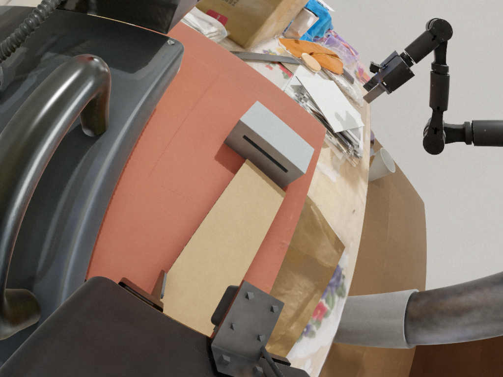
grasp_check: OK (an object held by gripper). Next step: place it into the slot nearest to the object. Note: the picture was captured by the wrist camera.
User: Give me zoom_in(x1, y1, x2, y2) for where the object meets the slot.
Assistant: zoom_in(20, 67, 330, 377)
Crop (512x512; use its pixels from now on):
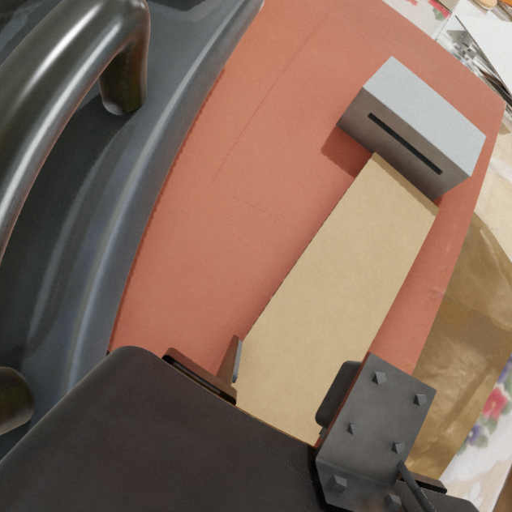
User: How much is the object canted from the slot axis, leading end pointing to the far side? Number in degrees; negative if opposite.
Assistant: -1
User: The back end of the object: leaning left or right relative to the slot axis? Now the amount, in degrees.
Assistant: left, 1 degree
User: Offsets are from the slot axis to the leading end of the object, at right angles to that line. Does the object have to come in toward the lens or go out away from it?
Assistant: in
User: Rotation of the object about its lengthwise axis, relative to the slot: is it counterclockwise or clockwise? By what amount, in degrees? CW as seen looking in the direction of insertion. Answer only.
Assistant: clockwise, 3 degrees
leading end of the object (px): [407, 181]
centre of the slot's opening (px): [405, 144]
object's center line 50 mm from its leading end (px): [375, 235]
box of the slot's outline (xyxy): [367, 112, 443, 175]
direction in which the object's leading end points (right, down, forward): [0.44, -0.70, 0.56]
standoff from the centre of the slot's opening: 11 mm
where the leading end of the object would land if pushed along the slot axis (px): [413, 171]
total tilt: 2 degrees
